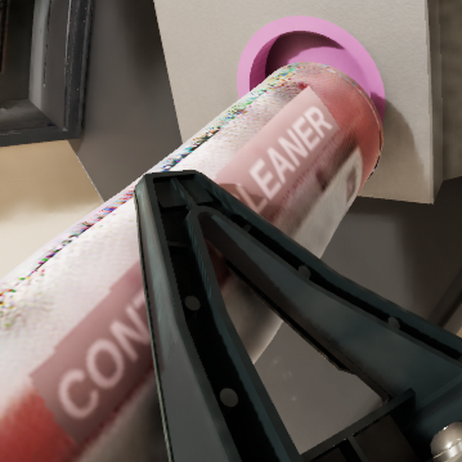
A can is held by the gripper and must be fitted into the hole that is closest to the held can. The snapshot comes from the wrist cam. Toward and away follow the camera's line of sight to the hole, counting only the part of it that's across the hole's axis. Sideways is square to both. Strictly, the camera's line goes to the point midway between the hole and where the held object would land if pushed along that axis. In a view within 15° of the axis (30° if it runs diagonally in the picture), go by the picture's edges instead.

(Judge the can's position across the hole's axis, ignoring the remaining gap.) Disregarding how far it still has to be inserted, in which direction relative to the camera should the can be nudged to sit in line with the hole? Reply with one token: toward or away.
away
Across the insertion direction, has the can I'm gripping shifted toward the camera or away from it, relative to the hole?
It has shifted toward the camera.
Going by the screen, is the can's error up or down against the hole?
The error is down on the screen.
